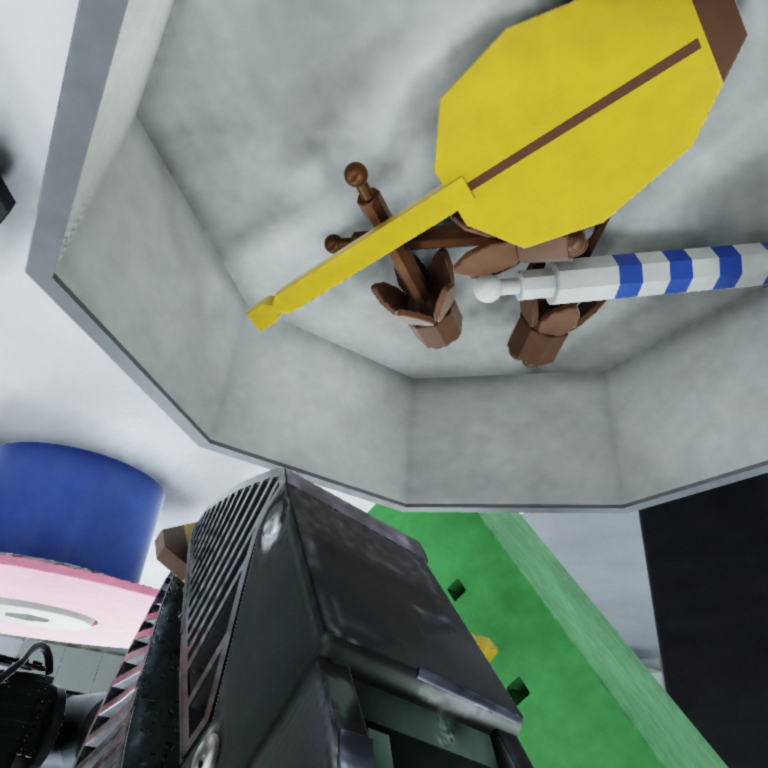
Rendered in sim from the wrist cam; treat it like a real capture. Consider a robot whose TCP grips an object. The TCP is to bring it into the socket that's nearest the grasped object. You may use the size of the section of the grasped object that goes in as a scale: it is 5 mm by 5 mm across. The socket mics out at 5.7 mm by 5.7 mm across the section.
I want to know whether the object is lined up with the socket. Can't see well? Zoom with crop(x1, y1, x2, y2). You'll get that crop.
crop(450, 620, 590, 760)
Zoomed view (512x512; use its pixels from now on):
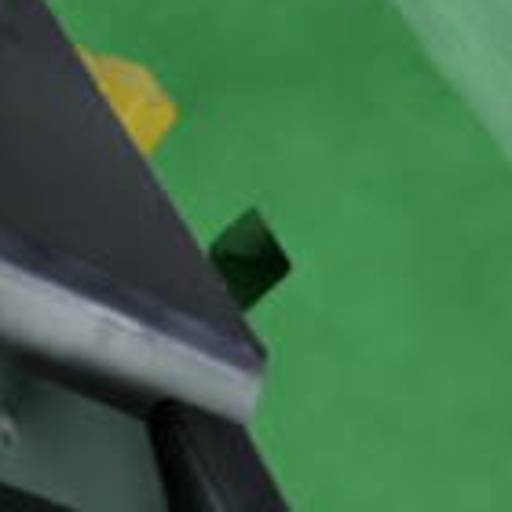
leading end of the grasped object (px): (144, 114)
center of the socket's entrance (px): (248, 258)
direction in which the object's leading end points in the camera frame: [0.73, 0.44, 0.52]
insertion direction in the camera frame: [0.65, 0.45, 0.61]
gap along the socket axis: 15 mm
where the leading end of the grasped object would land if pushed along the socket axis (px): (247, 148)

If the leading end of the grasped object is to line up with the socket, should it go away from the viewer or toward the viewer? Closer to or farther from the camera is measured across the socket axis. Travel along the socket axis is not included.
toward

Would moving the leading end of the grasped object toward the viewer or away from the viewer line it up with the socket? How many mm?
toward, 2 mm

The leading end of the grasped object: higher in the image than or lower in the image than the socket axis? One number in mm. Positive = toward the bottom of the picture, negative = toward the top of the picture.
-8

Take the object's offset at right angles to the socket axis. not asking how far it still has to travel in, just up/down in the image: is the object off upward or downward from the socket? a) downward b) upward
b

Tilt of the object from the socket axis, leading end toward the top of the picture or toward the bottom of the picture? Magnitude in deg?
0°

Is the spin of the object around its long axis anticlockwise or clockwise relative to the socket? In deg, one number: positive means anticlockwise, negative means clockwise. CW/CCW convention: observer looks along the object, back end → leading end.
+8

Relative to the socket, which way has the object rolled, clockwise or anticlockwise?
anticlockwise
